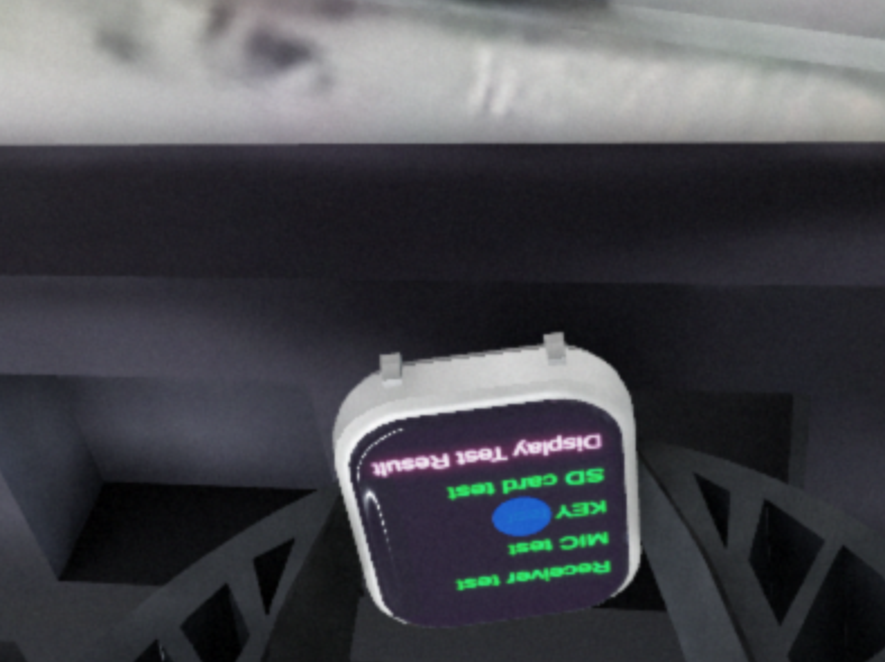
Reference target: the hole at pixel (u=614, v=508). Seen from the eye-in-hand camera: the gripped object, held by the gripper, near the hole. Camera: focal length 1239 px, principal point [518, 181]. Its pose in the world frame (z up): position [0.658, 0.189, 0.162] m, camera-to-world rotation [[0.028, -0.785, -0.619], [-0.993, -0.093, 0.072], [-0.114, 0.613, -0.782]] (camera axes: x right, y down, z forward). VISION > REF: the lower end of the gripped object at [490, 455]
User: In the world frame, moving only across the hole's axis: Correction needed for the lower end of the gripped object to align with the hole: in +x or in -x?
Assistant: -x
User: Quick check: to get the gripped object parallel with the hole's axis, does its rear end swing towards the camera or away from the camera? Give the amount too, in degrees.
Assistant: 2° away
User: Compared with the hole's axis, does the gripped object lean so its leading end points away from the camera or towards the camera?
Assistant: Away
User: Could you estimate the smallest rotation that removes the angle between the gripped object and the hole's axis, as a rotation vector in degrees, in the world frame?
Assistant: [-12, -2, 0]
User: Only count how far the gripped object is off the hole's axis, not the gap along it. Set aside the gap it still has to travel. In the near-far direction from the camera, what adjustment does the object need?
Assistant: Move it farther from the camera.
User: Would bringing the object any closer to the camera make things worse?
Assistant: Yes
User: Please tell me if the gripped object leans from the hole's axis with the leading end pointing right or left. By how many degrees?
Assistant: 12° left
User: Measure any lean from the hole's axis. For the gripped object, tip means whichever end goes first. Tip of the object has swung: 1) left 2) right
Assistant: 1
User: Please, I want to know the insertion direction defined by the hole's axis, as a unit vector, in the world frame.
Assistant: [0.00, 0.00, -1.00]
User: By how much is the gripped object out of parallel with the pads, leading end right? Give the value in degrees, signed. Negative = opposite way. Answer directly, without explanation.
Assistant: -1
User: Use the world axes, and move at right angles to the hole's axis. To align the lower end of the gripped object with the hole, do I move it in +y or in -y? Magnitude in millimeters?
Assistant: 17.8 mm -y
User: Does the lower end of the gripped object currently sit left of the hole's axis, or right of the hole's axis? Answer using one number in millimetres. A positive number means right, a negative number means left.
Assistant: -18.4
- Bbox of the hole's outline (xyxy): [408, 382, 813, 618]
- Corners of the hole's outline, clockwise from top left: [408, 382], [813, 392], [794, 618], [453, 601]
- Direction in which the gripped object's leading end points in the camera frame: [-0.09, -0.59, 0.80]
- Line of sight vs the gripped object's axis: 49°
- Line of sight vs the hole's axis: 53°
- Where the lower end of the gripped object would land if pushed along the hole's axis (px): [501, 387]
